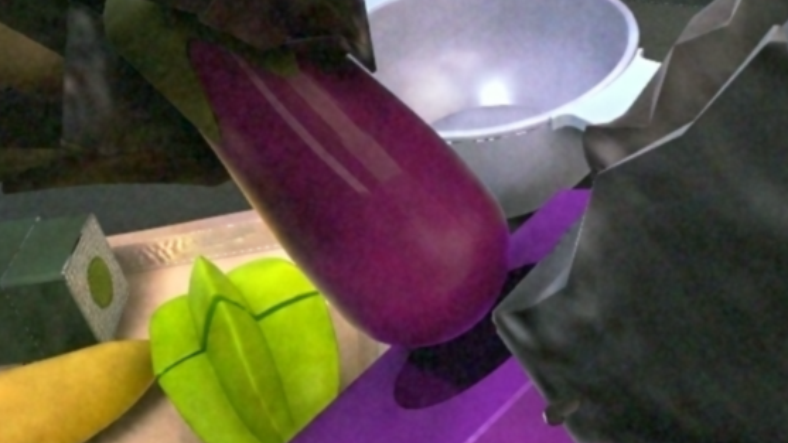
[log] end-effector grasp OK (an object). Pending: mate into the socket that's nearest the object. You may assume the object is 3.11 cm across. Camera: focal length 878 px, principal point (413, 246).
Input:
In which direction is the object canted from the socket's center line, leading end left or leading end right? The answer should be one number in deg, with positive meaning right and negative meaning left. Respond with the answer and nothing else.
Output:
3

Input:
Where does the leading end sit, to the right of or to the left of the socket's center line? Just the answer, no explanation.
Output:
right

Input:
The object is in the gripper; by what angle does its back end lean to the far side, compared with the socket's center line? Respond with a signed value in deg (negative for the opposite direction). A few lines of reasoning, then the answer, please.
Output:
If it were straight, the object would be seen about 71° from end-on
It's seen about 66° from end-on
Its back end leans 71 - 66 = 5° to the near side, so its leading end points to the far side
Answer: -5
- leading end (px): (473, 315)
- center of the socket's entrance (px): (475, 332)
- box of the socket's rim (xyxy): [394, 261, 563, 409]
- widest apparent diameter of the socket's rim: 212 px
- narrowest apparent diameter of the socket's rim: 74 px
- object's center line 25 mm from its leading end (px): (373, 206)
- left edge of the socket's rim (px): (394, 399)
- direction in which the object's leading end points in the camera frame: [0.64, 0.70, 0.31]
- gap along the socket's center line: 2.1 mm
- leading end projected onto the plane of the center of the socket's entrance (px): (480, 324)
